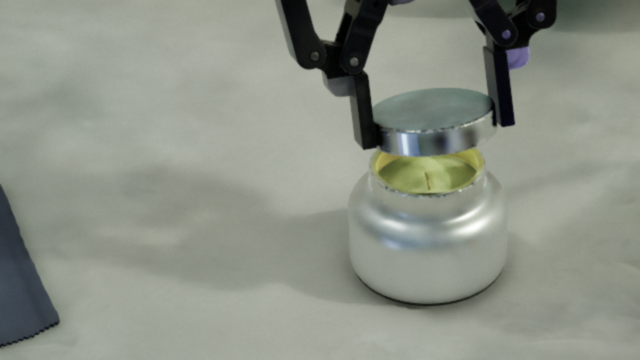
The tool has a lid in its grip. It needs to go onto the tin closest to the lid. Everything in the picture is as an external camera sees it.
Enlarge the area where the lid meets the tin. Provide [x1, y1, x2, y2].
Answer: [370, 60, 590, 280]
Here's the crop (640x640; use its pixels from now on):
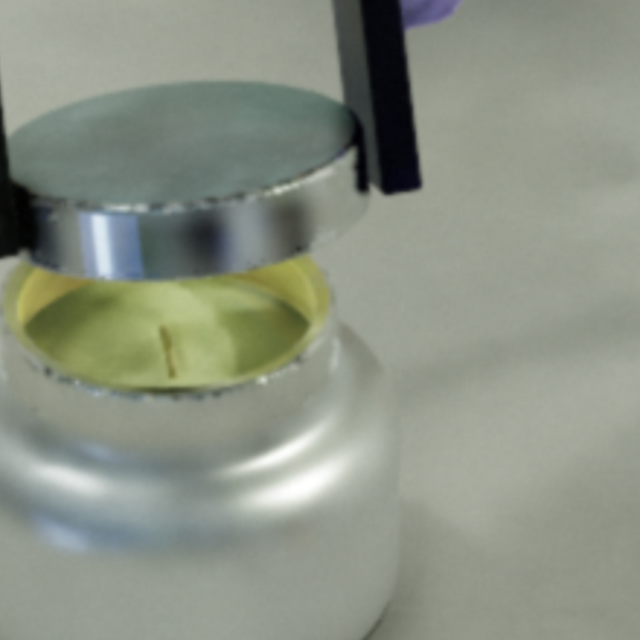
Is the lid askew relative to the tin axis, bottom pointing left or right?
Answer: Right
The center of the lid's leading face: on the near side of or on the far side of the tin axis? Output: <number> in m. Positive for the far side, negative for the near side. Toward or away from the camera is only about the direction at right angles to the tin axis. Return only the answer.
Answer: -0.0088
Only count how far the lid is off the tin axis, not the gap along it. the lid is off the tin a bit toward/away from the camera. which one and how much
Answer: toward, 8.8 mm
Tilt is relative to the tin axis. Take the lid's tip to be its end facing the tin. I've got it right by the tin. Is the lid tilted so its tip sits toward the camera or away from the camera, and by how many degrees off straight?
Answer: Tip toward the camera, 13.3°
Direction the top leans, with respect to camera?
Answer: Away from the camera.
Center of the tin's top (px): [166, 299]
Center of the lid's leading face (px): [183, 215]
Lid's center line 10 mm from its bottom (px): [178, 160]
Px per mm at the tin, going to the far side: 3.3
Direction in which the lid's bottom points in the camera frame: [0.11, 0.93, 0.36]
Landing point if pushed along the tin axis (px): [184, 328]
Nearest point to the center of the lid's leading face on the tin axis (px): [164, 187]
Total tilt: 14.1°
